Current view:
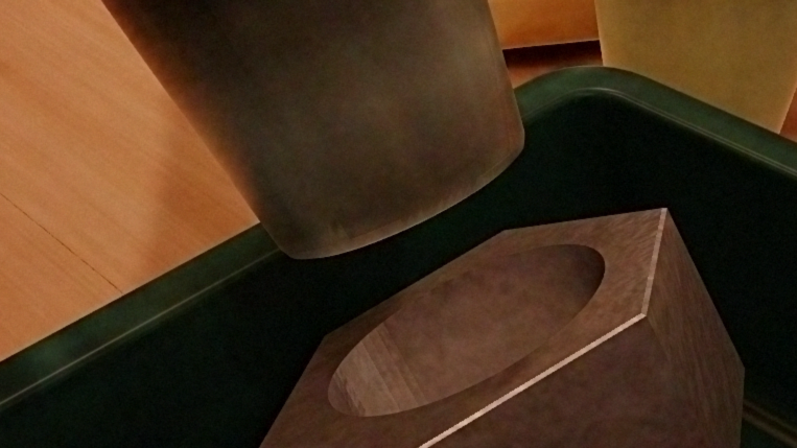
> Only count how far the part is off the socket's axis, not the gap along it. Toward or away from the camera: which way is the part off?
Toward the camera
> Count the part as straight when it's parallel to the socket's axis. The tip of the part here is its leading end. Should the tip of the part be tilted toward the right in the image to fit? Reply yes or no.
yes
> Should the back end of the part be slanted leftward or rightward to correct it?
It should be slanted leftward.
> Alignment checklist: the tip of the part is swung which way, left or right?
left
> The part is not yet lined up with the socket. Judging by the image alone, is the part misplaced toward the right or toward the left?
Toward the right
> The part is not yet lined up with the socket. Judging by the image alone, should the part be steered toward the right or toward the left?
Toward the left
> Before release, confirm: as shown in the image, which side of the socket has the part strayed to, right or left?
Right
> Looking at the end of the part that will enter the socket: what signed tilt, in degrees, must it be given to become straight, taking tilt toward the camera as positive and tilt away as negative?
-3°
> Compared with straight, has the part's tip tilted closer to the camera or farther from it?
Closer to the camera.
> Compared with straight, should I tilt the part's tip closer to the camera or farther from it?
Farther from the camera.
